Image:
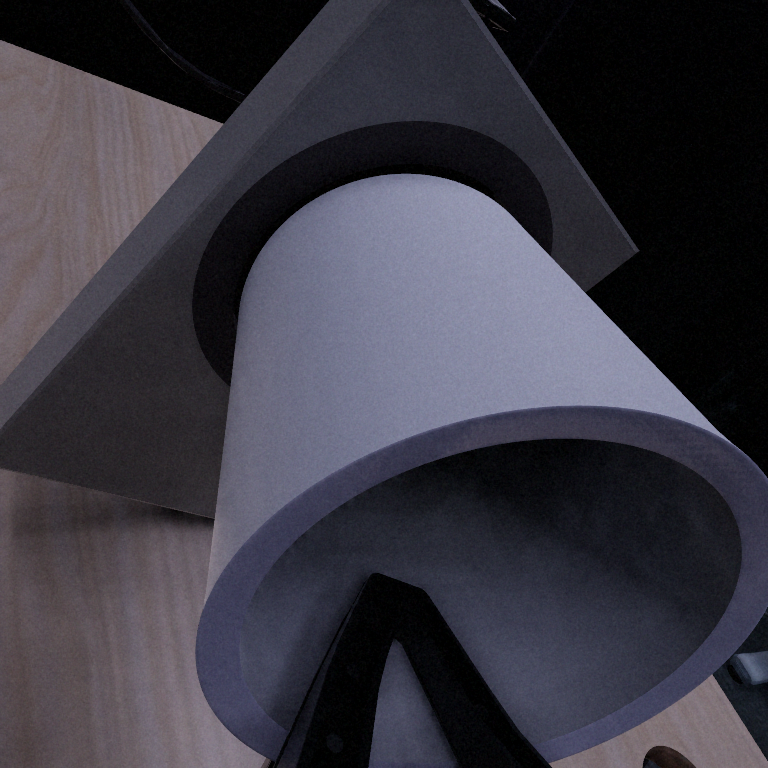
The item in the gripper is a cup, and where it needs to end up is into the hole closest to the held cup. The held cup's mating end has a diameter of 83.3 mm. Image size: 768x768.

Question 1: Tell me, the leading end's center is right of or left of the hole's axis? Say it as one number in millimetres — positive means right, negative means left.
0.0
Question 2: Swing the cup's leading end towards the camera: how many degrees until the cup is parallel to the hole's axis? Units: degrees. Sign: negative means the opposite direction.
+17
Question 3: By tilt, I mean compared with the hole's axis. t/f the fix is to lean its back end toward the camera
false
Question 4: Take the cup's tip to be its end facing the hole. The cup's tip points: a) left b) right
b
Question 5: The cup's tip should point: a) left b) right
a
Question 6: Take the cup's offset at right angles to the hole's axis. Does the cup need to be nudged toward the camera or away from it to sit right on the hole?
Away from it
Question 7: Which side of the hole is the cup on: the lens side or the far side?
the lens side
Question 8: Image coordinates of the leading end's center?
[396, 330]
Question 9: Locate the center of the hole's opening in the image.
[382, 300]
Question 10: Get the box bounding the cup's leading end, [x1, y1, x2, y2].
[238, 174, 545, 449]
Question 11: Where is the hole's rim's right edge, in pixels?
[518, 237]
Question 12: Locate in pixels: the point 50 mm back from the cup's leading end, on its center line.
[435, 448]
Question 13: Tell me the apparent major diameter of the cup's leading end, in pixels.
311 px
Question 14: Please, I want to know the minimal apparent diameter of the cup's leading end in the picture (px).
270 px
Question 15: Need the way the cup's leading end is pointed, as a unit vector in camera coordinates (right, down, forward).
[-0.14, -0.56, 0.82]
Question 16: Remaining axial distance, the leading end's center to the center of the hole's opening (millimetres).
19.4 mm
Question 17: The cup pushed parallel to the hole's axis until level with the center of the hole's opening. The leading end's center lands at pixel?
[375, 284]
